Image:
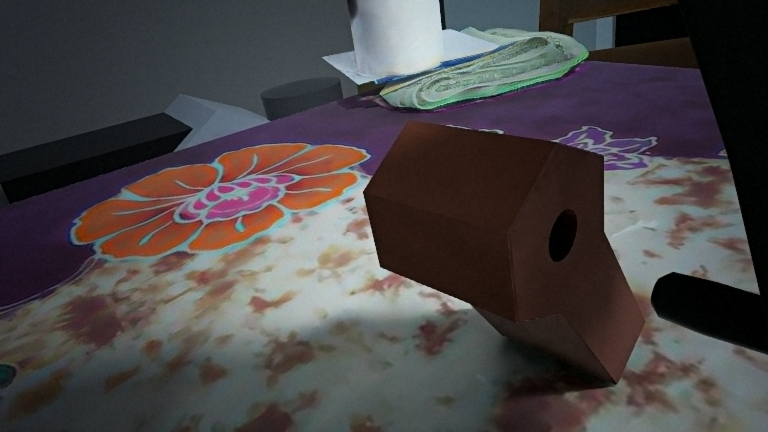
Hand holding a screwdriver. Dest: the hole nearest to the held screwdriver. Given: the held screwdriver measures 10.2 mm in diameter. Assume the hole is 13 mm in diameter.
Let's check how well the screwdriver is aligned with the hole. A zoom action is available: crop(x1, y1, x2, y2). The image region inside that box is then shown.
crop(448, 50, 768, 370)
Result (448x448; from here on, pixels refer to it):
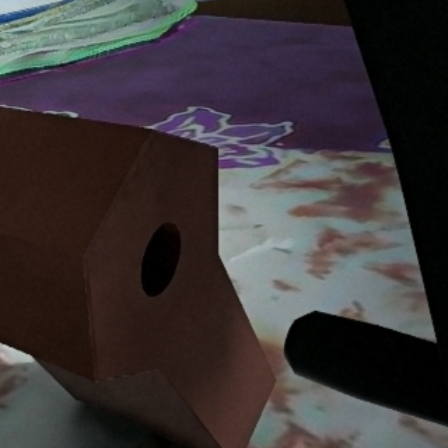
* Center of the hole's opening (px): (161,259)
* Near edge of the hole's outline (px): (143,254)
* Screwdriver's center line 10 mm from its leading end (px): (369,362)
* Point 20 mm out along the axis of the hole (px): (281,292)
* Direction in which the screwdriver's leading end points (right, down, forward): [-0.71, -0.23, 0.66]
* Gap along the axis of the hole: 25 mm
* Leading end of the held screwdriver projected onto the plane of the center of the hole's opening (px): (134,290)

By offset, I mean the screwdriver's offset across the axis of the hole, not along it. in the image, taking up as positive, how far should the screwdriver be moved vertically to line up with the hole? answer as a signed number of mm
+6 mm

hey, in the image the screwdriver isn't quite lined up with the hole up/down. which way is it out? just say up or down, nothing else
down

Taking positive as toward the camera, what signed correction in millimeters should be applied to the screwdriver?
-6 mm

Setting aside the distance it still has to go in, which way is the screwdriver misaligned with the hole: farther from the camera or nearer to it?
Nearer

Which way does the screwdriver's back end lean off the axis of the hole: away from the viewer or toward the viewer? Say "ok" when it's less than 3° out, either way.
ok
